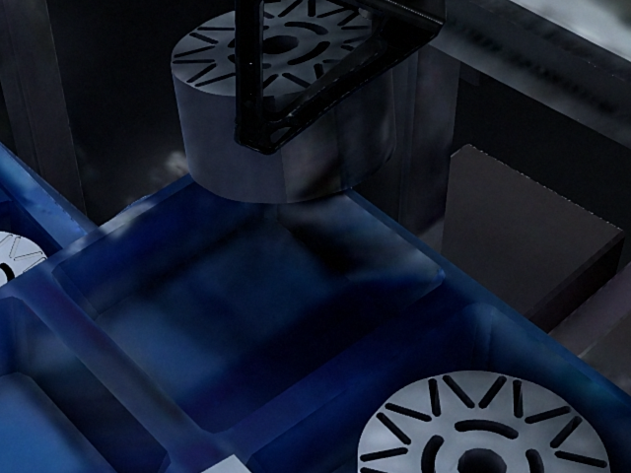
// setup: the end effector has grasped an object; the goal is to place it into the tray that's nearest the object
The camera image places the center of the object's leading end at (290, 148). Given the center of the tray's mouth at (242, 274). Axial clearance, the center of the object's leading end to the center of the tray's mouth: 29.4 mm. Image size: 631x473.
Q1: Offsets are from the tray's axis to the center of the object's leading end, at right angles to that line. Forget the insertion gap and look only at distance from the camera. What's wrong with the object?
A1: Too far from the camera.

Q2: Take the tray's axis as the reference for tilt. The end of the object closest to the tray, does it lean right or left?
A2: It leans right.

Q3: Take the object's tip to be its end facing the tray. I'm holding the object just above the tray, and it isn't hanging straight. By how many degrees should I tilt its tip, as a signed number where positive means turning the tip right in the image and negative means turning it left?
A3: -4.4°

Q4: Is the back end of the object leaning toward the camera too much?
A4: No

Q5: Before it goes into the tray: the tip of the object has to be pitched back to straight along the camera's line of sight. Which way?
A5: Away from the lens

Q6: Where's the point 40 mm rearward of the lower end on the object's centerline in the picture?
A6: (278, 46)

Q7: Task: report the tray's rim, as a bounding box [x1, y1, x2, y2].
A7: [43, 136, 454, 441]

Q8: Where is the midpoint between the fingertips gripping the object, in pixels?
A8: (263, 91)

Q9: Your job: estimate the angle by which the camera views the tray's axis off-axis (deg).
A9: 42.2 degrees

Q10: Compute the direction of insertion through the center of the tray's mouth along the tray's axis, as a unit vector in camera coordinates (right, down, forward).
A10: [0.14, 0.64, 0.75]

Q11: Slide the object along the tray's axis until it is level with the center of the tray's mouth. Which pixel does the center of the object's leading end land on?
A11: (291, 205)
